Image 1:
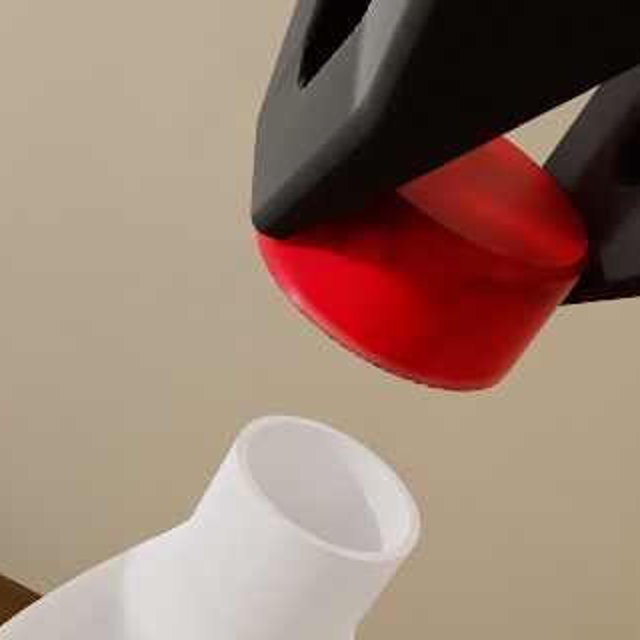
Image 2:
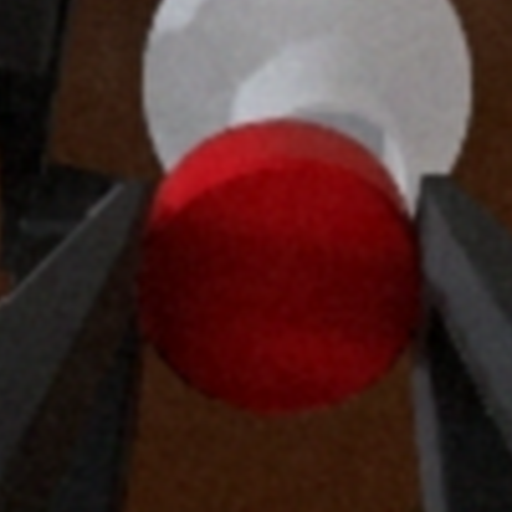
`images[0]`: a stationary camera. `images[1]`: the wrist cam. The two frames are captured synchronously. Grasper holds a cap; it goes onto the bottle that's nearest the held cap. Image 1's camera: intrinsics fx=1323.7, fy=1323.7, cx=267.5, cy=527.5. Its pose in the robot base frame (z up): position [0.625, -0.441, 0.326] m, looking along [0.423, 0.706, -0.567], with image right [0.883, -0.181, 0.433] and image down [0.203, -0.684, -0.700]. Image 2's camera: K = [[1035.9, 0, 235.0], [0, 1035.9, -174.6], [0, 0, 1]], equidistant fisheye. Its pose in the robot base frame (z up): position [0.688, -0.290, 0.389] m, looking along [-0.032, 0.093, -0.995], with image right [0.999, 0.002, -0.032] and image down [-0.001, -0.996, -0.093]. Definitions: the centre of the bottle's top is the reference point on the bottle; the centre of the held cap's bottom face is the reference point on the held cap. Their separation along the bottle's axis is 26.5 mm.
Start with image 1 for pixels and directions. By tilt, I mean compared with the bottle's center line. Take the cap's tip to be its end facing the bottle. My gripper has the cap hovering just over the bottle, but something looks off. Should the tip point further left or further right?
Further right.
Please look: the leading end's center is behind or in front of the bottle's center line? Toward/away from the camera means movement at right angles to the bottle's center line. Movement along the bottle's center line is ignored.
In front
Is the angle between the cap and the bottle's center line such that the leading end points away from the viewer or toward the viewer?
Away
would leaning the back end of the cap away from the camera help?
yes
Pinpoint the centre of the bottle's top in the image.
(330, 484)
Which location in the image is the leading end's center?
(385, 289)
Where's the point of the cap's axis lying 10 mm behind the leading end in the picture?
(436, 213)
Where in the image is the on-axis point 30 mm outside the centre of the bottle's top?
(460, 280)
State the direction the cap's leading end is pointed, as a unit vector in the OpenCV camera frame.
[-0.45, 0.65, 0.61]
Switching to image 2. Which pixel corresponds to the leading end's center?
(279, 242)
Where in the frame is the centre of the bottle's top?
(329, 185)
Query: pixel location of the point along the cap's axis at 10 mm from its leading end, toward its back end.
(280, 275)
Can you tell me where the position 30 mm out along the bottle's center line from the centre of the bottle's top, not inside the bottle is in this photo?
(344, 249)
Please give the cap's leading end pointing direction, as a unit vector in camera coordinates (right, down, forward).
[0.02, 0.03, 1.00]
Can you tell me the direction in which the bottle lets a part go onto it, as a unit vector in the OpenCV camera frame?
[0.03, 0.09, 1.00]
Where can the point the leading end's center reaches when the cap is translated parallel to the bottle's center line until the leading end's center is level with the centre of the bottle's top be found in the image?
(277, 187)
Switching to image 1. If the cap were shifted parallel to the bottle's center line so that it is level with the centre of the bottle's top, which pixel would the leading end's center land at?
(275, 472)
